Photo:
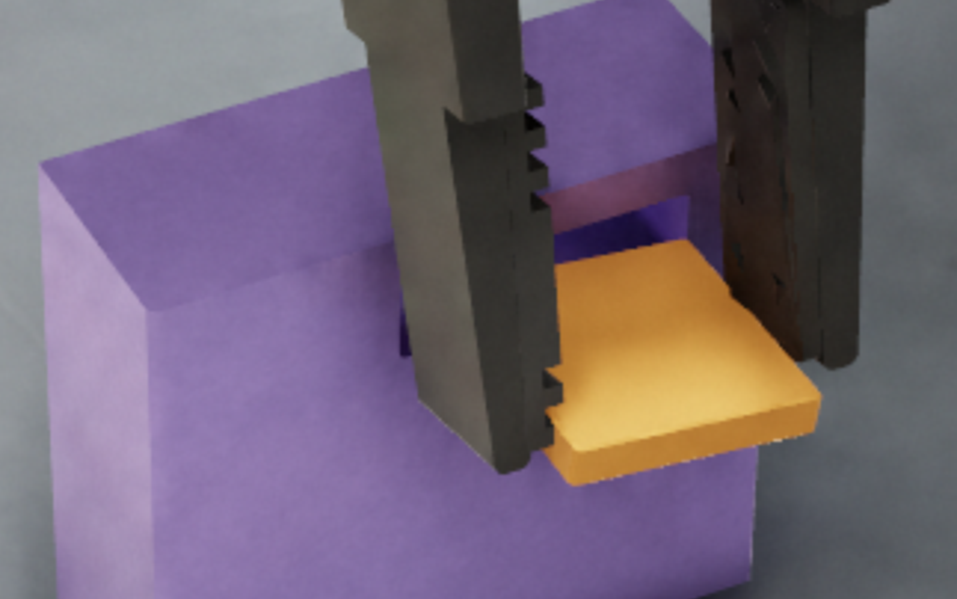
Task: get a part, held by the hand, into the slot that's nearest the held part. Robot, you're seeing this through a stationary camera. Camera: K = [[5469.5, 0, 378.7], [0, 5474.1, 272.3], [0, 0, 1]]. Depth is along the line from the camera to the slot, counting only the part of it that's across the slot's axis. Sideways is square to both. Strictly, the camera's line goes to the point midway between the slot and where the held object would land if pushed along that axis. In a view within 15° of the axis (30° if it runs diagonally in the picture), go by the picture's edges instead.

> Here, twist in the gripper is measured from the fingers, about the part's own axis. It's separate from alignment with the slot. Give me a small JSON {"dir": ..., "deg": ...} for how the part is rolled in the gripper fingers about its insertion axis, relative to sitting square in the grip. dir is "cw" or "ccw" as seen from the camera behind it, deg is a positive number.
{"dir": "cw", "deg": 6.0}
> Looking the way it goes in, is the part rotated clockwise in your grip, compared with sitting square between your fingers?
Yes
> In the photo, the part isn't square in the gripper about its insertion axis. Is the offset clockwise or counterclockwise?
Clockwise
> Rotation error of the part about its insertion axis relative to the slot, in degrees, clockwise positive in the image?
+6.9
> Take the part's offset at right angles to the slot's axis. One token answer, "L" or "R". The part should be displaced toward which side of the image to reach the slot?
L
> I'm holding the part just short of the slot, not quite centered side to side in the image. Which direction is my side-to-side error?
Rightward.
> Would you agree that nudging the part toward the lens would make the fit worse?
Yes
